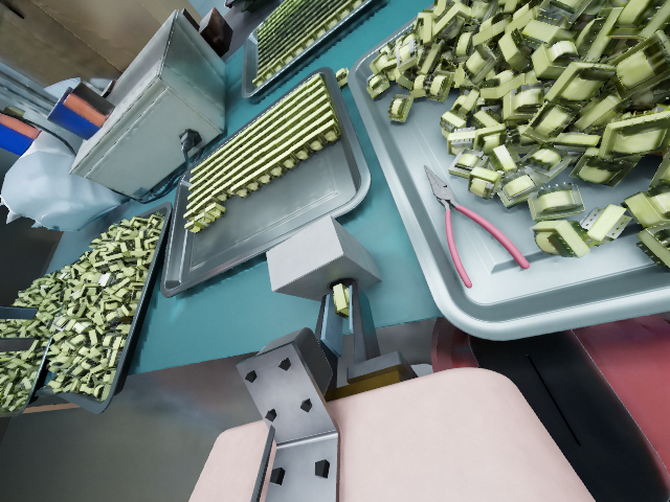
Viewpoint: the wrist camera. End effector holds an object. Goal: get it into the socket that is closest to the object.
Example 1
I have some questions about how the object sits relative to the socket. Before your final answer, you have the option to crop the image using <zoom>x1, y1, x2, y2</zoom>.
<zoom>280, 230, 390, 340</zoom>
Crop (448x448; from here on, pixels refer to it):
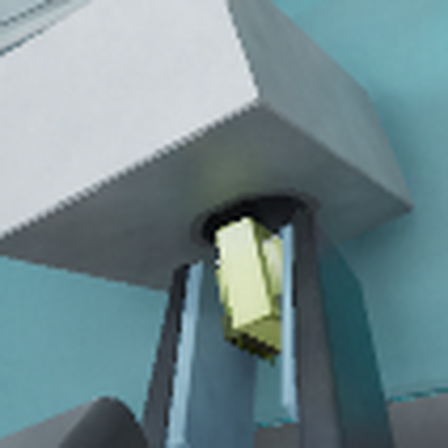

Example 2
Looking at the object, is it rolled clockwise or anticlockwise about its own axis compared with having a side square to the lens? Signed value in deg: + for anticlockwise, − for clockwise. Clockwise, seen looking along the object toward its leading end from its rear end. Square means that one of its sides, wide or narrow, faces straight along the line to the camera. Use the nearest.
23

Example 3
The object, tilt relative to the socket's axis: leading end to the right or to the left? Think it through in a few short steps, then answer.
Leading end at (262, 243)
10 mm back along its center line: (272, 288)
If it were straight, that would be at (276, 289)
The difference has a component of 4.1 px to the left
At about 4.92 px/mm, that's 4.1 / 4.92 = 0.8 mm
Its rear end leans asin(0.8 / 10) = 5° that way, so its leading end points to the right
Answer: Right

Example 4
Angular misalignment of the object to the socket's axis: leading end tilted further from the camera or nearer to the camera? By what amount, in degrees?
9° further
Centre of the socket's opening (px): (255, 221)
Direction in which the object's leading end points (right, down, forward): [-0.17, -0.78, 0.60]
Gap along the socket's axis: 6.1 mm
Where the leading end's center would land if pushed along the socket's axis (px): (253, 217)
